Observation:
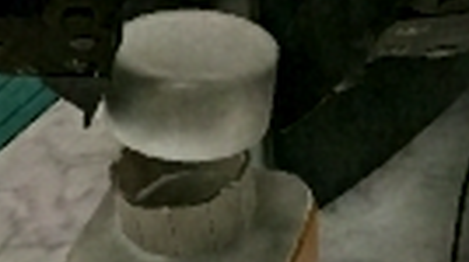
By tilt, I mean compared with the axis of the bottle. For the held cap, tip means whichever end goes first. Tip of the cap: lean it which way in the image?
Right
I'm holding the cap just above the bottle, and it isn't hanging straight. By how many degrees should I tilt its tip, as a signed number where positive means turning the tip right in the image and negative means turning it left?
14°
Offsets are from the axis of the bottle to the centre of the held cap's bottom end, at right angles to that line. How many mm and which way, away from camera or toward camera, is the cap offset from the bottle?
6.9 mm away from the camera.
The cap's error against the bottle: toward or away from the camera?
Away
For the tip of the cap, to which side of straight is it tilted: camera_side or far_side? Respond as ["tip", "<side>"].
["tip", "camera_side"]
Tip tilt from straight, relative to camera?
3° toward the camera.
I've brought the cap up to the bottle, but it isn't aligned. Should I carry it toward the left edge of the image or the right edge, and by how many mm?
The left edge, 3.9 mm
